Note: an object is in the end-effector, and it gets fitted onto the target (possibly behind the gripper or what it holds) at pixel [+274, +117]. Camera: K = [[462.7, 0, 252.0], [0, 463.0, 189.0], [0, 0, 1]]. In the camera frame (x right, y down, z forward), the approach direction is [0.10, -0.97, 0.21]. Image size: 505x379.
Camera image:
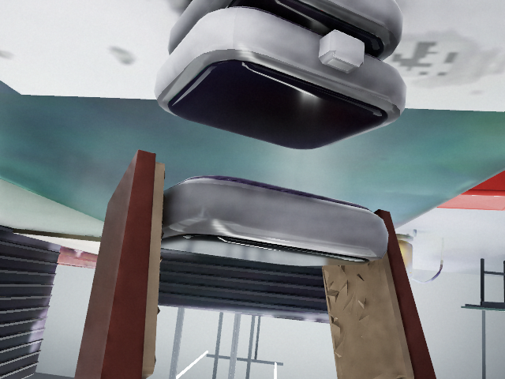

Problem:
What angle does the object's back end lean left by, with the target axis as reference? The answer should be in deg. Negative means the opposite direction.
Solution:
0
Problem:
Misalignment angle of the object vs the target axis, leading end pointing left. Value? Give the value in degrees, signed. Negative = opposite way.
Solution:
0
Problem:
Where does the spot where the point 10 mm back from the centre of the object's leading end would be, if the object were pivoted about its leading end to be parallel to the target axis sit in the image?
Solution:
(257, 237)
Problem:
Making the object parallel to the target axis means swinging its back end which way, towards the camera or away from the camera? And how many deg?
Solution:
0 deg
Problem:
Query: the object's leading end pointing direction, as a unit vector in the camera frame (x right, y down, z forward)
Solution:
[0.10, -0.97, 0.22]
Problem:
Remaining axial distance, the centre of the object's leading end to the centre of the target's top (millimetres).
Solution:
17.4 mm
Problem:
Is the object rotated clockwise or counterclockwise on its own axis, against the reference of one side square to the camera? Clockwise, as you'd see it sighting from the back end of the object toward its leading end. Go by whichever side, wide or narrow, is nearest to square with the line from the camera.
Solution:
clockwise
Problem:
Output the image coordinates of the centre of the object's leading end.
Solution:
(261, 195)
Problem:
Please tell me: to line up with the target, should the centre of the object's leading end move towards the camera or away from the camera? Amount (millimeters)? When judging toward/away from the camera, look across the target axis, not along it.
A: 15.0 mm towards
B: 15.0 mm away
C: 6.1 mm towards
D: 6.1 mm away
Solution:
C
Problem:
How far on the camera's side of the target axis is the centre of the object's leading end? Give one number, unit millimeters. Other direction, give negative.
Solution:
-6.1
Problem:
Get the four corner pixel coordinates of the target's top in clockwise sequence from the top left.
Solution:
(157, 114), (221, 54), (404, 120), (306, 154)
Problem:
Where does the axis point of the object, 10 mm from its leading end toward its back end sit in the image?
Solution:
(257, 237)
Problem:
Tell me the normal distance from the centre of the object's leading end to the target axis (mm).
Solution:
6.2
